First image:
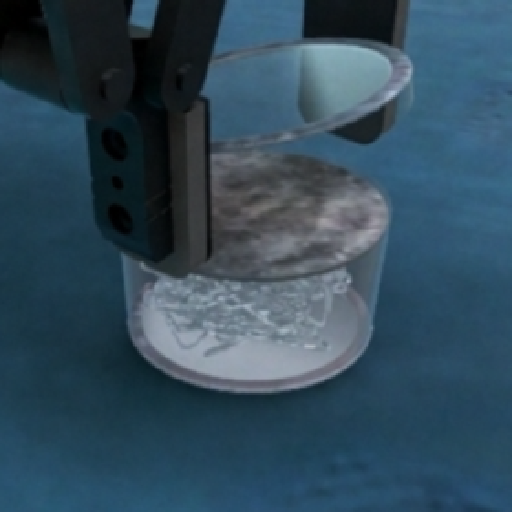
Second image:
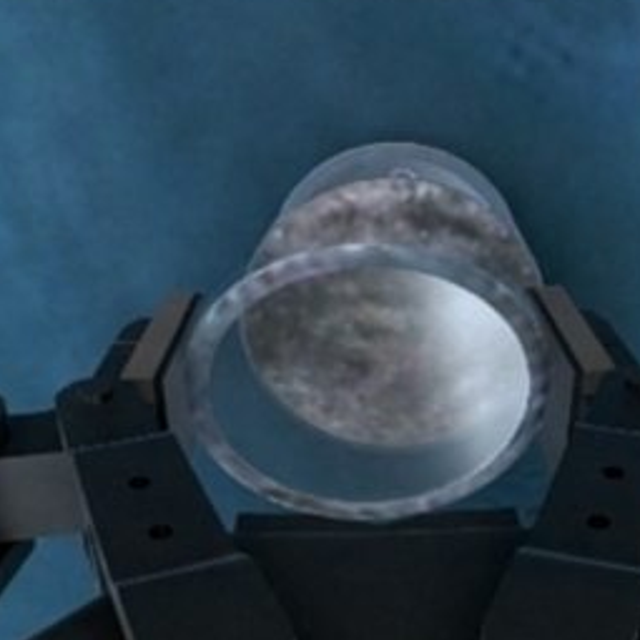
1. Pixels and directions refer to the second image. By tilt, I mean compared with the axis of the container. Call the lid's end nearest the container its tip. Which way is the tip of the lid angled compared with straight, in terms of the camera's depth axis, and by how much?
Toward the camera, 10.5°
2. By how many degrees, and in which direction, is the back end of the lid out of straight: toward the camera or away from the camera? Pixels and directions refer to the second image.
10.5°, away from the camera
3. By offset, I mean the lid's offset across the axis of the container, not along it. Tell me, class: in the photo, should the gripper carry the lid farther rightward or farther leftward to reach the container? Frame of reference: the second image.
It should carry it farther rightward.
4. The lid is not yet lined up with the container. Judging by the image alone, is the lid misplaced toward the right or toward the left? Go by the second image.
Toward the left
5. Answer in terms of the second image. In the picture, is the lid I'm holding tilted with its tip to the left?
Yes
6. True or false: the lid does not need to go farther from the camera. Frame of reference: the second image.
True
